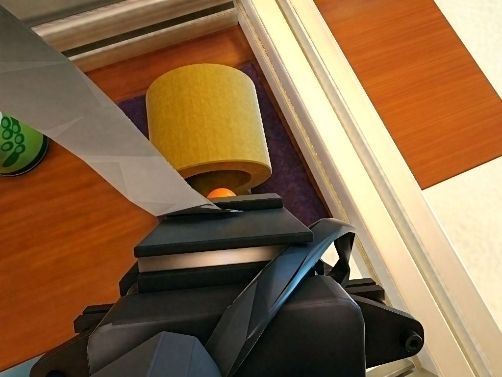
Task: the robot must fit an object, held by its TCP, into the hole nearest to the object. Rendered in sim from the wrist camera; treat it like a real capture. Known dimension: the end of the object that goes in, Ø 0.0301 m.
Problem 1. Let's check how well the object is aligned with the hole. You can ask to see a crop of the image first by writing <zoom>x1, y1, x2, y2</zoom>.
<zoom>120, 80, 290, 250</zoom>
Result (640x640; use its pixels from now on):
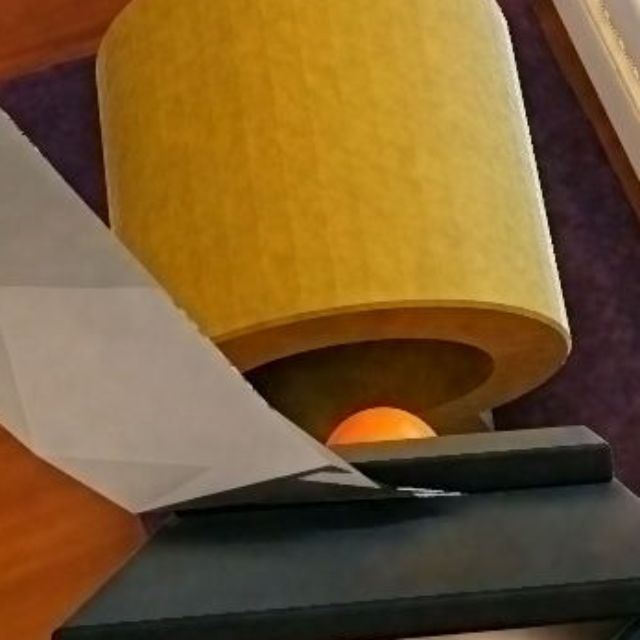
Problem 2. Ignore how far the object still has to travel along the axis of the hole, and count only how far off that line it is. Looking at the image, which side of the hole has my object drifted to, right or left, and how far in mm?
Right, 2 mm
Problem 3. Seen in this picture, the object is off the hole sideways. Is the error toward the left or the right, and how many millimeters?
Toward the right, 2 mm
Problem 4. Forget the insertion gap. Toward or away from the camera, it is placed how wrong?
Too much toward the camera
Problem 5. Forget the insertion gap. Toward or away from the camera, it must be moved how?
Away from the camera
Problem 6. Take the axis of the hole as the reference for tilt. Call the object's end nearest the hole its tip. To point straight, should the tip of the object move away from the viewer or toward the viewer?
away
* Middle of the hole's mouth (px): (356, 388)
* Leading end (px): (375, 407)
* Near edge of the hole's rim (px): (348, 342)
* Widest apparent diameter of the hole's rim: 285 px
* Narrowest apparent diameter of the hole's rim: 83 px
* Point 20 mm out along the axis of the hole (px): (379, 543)
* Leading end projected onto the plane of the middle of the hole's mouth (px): (366, 352)
